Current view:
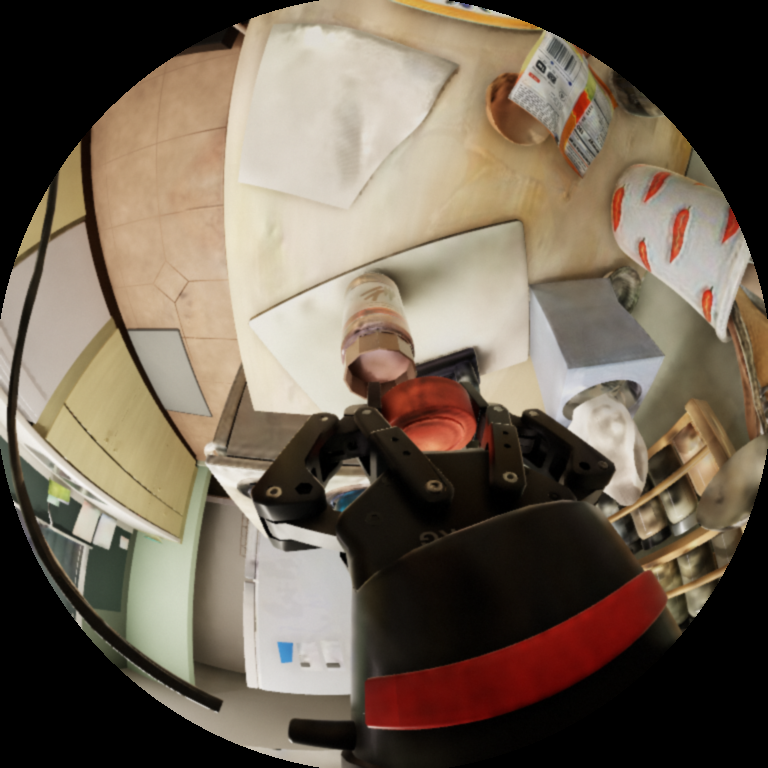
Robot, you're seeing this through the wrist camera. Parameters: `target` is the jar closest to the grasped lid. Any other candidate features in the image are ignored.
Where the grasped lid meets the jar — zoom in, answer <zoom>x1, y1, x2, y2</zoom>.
<zoom>310, 290, 540, 520</zoom>
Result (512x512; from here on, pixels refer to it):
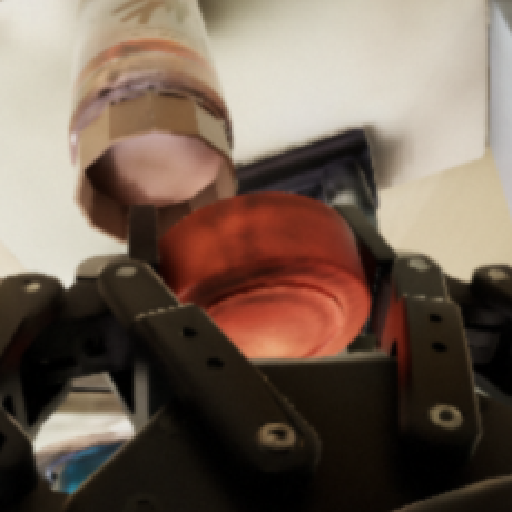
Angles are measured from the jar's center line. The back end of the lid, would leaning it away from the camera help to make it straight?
Yes
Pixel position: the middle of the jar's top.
[156, 193]
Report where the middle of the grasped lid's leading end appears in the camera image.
[253, 268]
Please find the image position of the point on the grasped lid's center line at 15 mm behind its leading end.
[261, 314]
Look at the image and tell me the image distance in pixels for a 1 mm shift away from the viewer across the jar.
2.4
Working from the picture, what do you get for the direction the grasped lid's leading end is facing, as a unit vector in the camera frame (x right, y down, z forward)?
[-0.05, -0.70, 0.71]
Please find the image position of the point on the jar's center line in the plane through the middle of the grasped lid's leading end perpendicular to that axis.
[165, 276]
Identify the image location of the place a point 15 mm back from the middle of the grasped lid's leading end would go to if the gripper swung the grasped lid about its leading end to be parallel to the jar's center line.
[263, 315]
